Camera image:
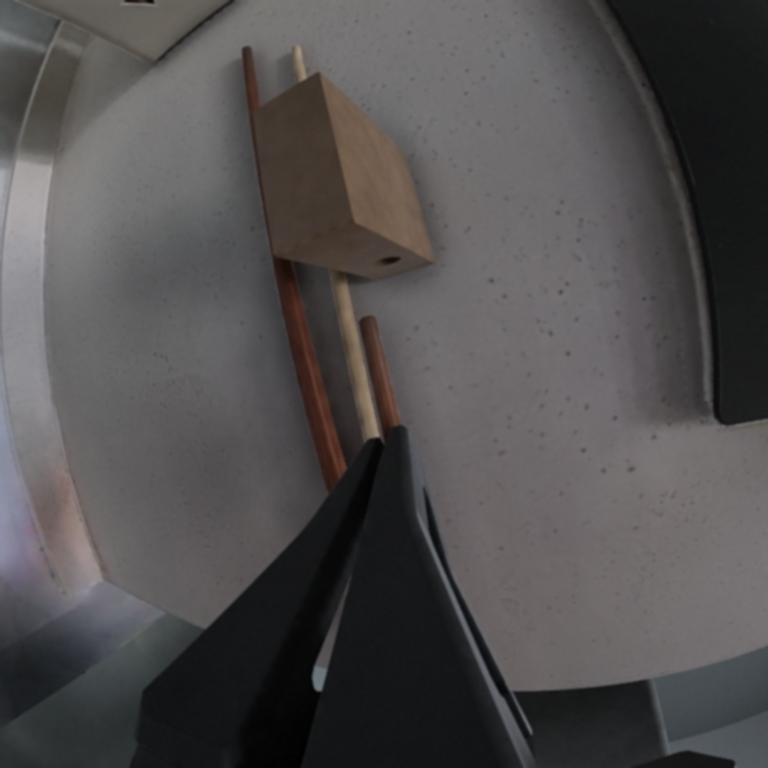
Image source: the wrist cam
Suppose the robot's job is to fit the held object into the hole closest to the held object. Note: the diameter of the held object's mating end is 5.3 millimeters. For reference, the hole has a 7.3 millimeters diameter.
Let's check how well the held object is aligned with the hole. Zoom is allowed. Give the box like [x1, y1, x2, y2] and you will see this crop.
[270, 210, 510, 450]
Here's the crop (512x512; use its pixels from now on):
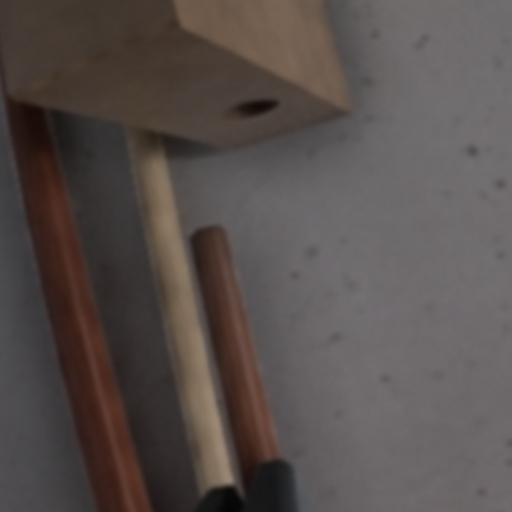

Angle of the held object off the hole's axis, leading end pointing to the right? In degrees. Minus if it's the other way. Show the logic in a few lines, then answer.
Leading end at (205, 228)
20 mm back along its center line: (243, 394)
If it were straight, that would be at (242, 394)
The difference has a component of 0.4 px to the right
At about 8.48 px/mm, that's 0.4 / 8.48 = 0.0 mm
Its rear end leans asin(0.0 / 20) = 0° that way
Answer: 0

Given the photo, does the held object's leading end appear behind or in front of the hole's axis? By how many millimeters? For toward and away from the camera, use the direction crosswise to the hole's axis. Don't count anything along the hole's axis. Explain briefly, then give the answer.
Leading end at (205, 228), hole at (249, 109)
Gap along the axis ≈ 12.5 mm
Pushed straight in, it lands at (182, 128)
Its miss has a component of 3.7 px away from the viewer
Scale that way ≈ 2.13 px/mm
Offset = 3.7 / 2.13 = 1.7 mm
Answer: 1.7 mm behind

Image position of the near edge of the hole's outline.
(248, 101)

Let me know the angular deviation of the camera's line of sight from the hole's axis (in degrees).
75

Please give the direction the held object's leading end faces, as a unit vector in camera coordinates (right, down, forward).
[-0.22, -0.97, -0.05]

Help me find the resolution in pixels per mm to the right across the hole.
8.5
